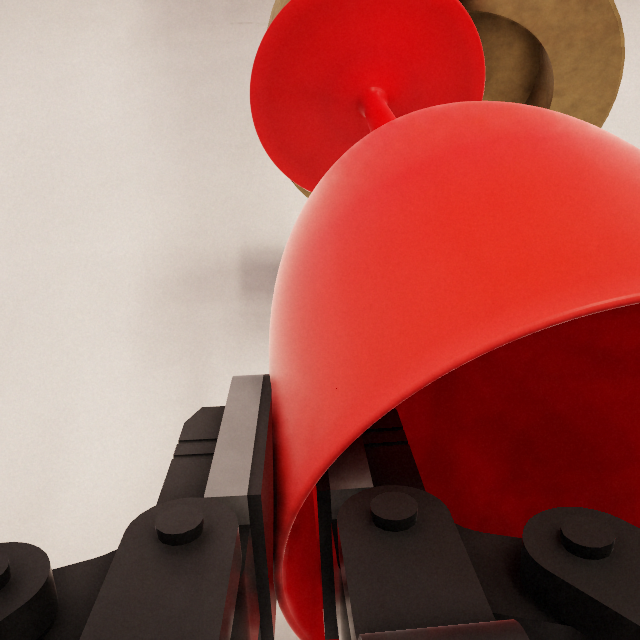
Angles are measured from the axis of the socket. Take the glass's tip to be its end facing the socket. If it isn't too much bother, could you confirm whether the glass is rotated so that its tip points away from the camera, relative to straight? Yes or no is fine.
Yes
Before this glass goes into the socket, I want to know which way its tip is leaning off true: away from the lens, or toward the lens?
Away from the lens
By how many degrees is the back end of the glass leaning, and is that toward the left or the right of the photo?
7°, toward the right.
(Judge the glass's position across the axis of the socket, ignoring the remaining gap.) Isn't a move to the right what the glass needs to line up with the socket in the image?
Yes
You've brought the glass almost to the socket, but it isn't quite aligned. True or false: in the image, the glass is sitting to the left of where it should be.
True
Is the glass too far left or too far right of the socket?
left
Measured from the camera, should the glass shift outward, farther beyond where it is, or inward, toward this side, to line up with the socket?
Outward
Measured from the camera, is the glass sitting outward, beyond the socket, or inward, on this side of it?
Inward
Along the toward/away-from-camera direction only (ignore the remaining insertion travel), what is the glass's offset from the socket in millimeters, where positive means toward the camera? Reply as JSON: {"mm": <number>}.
{"mm": 26}
